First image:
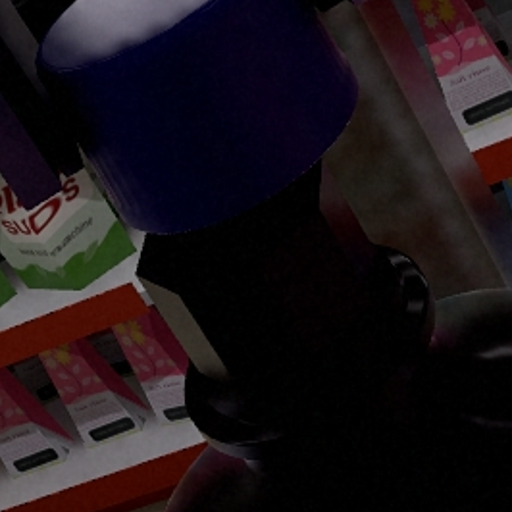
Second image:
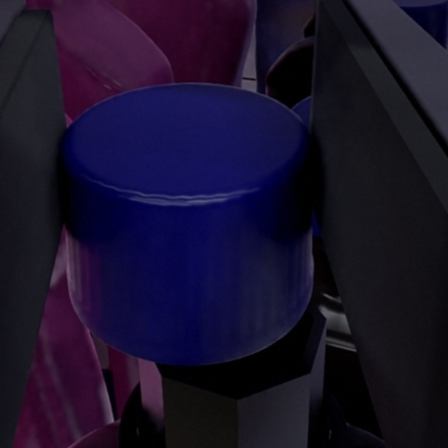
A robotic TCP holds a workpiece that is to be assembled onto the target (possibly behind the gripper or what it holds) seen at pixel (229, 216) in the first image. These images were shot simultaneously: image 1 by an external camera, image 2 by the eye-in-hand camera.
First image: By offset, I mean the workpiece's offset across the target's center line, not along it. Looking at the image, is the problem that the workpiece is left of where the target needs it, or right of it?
It's right of it.
